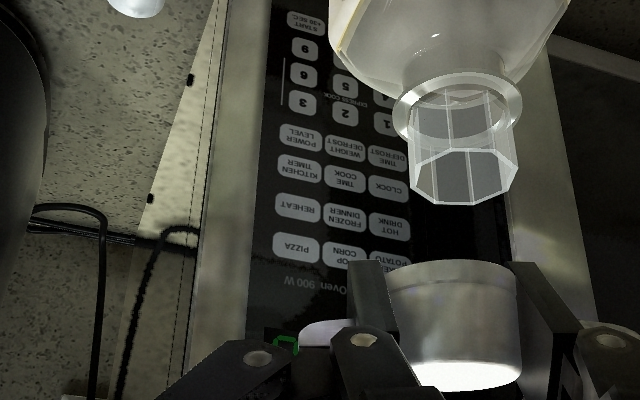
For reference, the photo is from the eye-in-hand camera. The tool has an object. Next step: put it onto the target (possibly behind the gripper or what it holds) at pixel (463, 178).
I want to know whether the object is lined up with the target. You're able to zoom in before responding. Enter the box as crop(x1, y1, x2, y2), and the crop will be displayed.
crop(270, 60, 610, 400)
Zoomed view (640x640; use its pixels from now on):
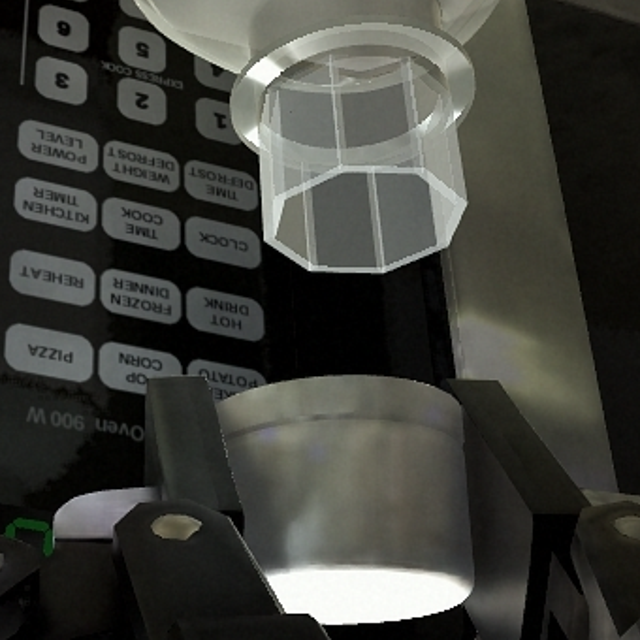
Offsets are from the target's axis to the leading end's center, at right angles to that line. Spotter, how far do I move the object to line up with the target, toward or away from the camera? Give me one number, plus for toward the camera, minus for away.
+1.7 mm
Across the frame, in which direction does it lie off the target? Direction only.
left
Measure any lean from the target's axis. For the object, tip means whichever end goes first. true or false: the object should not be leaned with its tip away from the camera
false
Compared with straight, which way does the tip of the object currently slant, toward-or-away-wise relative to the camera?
Toward the camera
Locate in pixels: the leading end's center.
x=328, y=421
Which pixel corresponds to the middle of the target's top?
x=363, y=223
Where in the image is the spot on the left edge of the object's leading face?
x=198, y=429
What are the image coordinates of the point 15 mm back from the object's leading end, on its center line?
x=337, y=543
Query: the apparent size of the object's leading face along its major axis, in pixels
265 px
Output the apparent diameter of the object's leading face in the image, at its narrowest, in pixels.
87 px
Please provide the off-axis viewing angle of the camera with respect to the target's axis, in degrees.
57°
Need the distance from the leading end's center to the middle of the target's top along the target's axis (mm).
26.9 mm
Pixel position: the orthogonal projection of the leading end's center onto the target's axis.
x=381, y=411
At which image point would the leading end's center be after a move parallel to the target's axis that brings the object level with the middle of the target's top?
x=314, y=234
